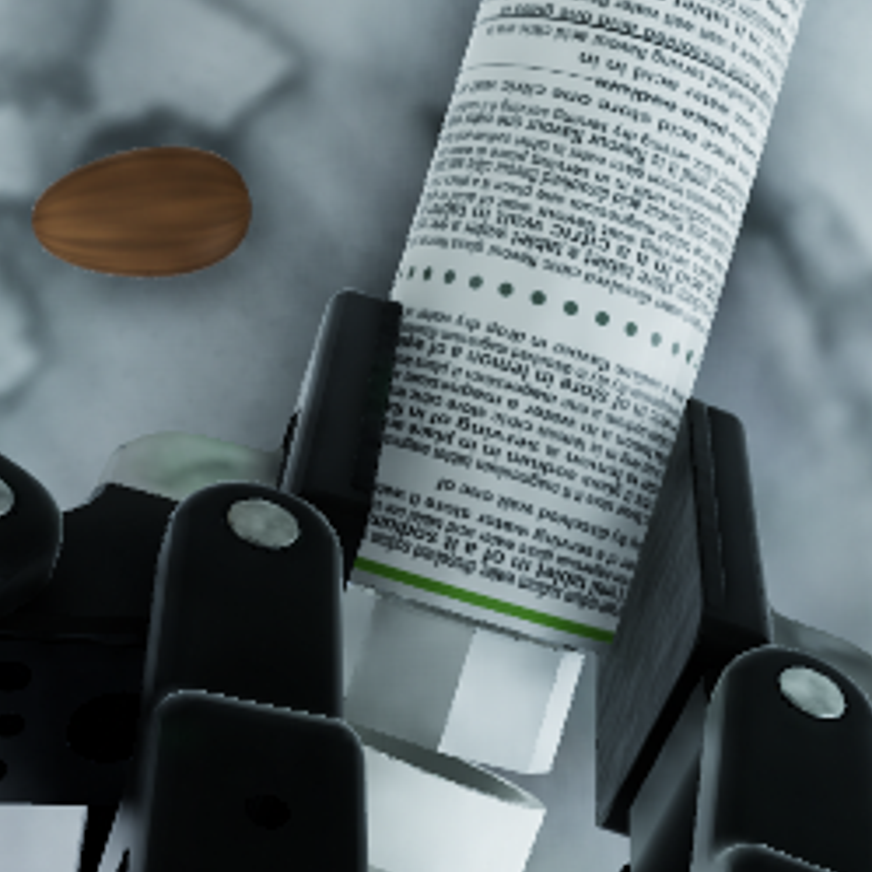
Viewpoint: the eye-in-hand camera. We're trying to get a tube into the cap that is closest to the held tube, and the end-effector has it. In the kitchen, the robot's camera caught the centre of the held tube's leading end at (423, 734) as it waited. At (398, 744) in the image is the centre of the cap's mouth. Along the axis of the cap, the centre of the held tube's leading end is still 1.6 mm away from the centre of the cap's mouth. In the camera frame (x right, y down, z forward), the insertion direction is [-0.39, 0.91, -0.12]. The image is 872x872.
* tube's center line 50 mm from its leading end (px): (582, 208)
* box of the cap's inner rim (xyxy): [269, 688, 526, 802]
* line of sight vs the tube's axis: 84°
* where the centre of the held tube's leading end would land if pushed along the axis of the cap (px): (416, 751)
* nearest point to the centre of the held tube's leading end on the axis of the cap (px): (405, 727)
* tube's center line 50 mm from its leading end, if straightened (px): (636, 229)
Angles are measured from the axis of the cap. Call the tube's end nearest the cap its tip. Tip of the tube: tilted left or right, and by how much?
Right by 6°
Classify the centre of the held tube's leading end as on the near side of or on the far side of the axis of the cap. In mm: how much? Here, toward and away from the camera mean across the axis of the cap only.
Unclear from this view: somewhere between 7.0 mm to the near side and 7.0 mm to the far side. I'd look again from closer, or from another side.
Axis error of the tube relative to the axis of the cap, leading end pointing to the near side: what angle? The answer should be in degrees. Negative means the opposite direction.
-1
